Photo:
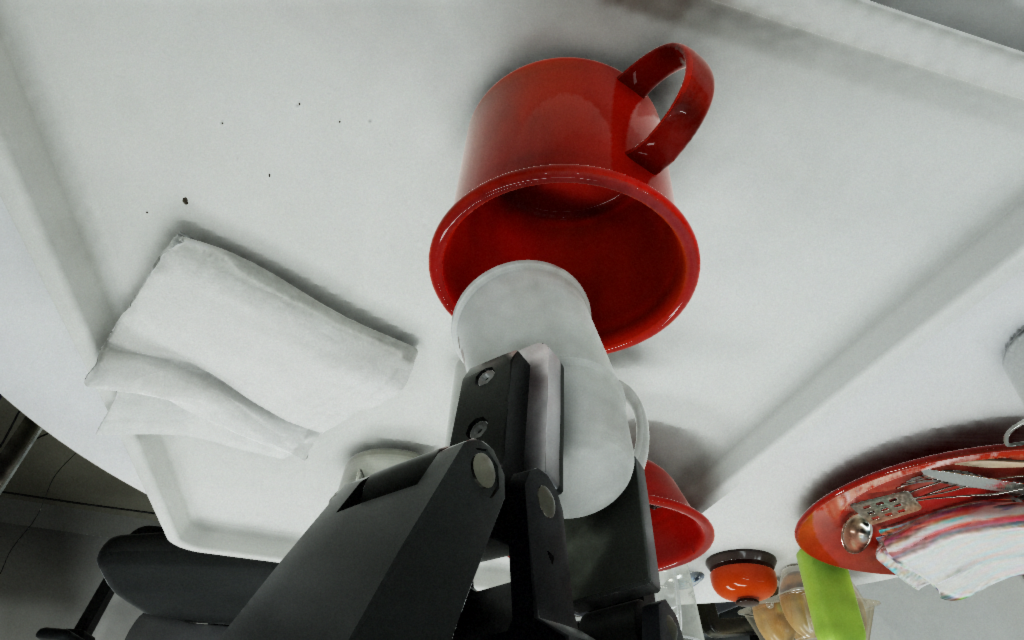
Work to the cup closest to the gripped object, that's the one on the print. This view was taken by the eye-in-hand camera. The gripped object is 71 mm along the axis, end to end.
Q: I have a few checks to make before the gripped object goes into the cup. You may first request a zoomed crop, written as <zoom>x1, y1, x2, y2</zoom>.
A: <zoom>290, 10, 920, 640</zoom>
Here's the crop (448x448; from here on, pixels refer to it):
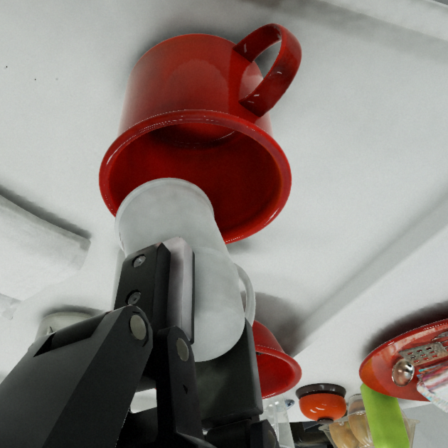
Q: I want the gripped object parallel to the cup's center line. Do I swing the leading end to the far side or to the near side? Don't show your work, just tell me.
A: near side
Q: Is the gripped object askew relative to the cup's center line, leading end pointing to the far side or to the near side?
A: far side
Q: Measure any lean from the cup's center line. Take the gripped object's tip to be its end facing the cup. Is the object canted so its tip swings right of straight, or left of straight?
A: Left
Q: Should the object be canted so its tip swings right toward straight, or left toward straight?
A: Right
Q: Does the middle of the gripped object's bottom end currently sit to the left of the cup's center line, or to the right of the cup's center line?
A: left
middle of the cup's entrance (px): (193, 193)
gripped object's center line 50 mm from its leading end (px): (190, 293)
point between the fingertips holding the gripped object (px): (195, 287)
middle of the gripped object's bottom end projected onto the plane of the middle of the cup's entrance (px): (166, 193)
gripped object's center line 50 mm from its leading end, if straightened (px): (158, 323)
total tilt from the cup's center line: 23°
